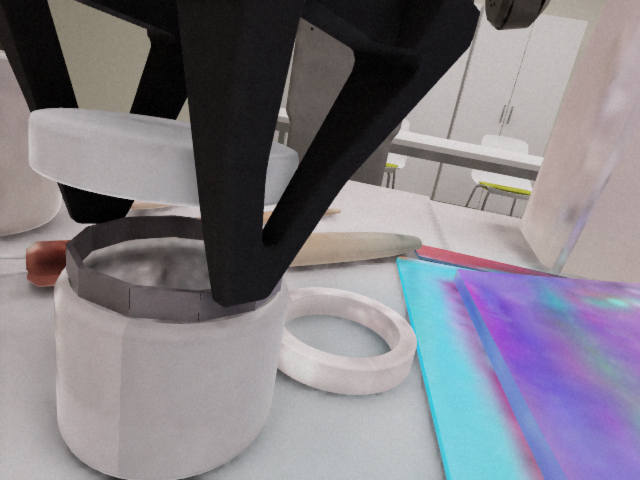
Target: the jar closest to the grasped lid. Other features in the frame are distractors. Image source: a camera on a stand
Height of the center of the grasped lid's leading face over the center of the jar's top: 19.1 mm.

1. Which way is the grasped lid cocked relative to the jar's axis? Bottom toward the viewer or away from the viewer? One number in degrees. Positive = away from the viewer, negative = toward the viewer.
-0.7
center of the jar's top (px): x=184, y=246
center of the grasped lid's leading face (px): x=174, y=173
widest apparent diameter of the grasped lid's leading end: 267 px
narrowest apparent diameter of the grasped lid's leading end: 51 px
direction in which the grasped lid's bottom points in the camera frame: [-0.18, 0.94, 0.29]
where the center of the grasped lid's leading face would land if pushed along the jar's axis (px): x=170, y=243
